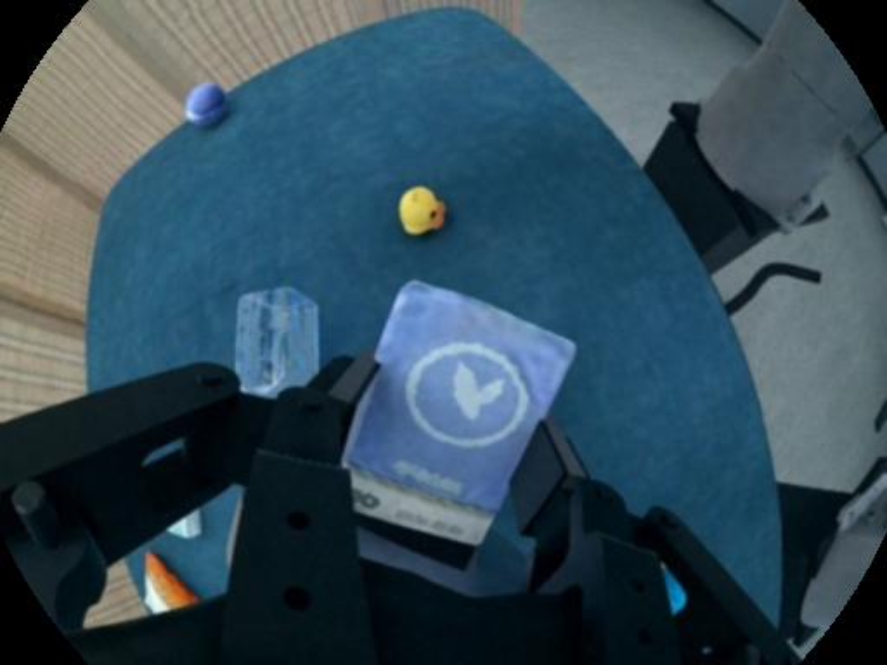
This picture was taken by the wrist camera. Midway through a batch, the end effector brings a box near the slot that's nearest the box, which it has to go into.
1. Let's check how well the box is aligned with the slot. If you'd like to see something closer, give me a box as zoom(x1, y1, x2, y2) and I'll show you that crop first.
zoom(170, 205, 630, 665)
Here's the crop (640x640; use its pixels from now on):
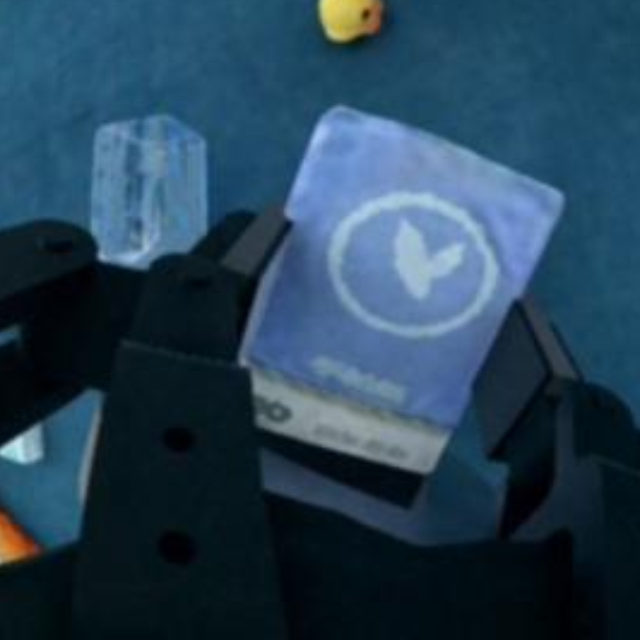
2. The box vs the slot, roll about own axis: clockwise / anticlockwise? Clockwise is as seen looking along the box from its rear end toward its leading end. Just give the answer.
anticlockwise
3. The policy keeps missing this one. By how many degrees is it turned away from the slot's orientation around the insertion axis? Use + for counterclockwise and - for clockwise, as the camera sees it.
14°
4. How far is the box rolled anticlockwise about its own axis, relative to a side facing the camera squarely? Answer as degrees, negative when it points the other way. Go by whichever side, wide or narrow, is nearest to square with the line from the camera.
9
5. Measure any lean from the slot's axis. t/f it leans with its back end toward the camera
true
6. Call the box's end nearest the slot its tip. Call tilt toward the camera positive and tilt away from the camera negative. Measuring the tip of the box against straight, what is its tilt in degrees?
-16°
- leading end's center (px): (327, 426)
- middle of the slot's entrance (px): (317, 449)
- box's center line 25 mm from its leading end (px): (361, 349)
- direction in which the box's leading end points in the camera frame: [-0.36, 0.93, 0.10]
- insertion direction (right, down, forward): [-0.37, 0.91, -0.17]
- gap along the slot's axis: 7.3 mm
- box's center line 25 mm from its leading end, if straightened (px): (363, 341)
